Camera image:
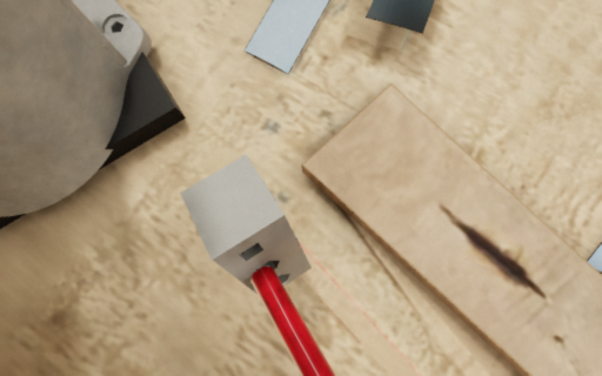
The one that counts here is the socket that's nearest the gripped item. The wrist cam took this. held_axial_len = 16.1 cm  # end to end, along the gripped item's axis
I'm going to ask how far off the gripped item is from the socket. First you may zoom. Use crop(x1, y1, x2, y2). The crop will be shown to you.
crop(200, 250, 320, 370)
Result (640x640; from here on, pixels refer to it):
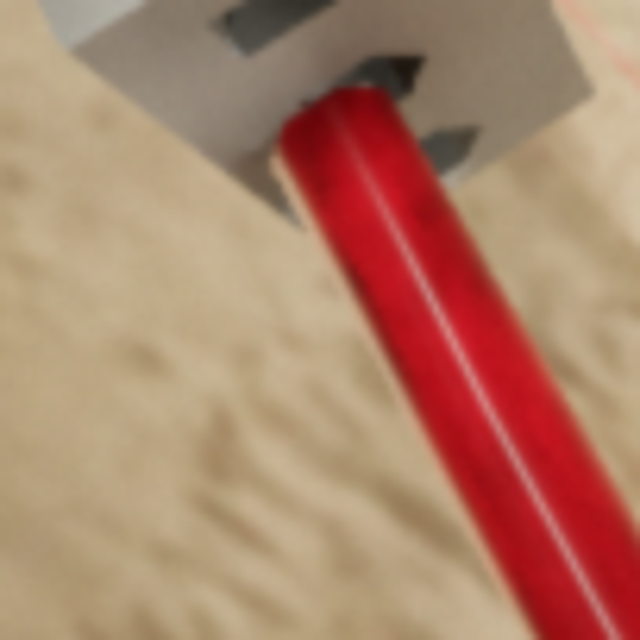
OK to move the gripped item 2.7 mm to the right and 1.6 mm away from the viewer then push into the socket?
Yes. It's already straight, so go ahead.
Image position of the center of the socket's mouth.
(357, 98)
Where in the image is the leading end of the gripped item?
(322, 114)
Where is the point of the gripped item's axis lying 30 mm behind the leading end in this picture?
(534, 499)
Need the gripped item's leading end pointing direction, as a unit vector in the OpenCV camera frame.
[-0.51, -0.71, 0.48]
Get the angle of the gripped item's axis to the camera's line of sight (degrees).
69 deg
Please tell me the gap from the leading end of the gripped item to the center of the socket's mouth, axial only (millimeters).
0.4 mm
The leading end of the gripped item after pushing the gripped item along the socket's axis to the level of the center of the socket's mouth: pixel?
(320, 110)
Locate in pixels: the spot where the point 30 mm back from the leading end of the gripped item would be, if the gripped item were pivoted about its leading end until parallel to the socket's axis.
(530, 500)
